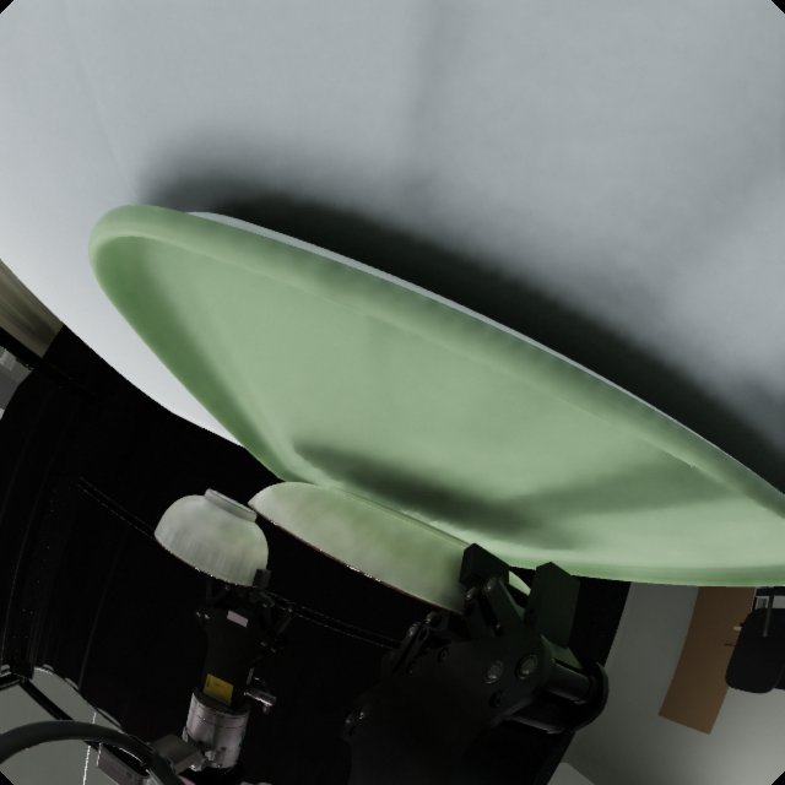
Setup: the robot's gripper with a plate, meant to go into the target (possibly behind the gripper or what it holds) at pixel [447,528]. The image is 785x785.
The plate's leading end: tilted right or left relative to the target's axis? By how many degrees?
4° right
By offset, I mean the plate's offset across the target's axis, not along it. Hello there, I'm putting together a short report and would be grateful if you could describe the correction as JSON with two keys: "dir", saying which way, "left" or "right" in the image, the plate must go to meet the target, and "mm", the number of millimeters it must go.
{"dir": "right", "mm": 19.1}
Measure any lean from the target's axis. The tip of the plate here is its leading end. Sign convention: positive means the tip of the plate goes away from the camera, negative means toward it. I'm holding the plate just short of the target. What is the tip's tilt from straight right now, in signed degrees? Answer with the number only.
2
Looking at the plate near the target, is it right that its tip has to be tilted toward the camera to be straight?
Yes
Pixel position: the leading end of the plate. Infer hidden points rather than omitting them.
(413, 529)
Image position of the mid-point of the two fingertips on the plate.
(476, 564)
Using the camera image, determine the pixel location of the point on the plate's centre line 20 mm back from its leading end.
(398, 559)
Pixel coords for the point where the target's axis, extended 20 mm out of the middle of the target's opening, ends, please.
(436, 560)
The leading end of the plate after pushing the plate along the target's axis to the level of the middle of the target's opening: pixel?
(417, 517)
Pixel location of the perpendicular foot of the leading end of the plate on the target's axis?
(443, 540)
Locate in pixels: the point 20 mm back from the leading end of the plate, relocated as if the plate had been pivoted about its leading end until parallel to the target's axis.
(400, 560)
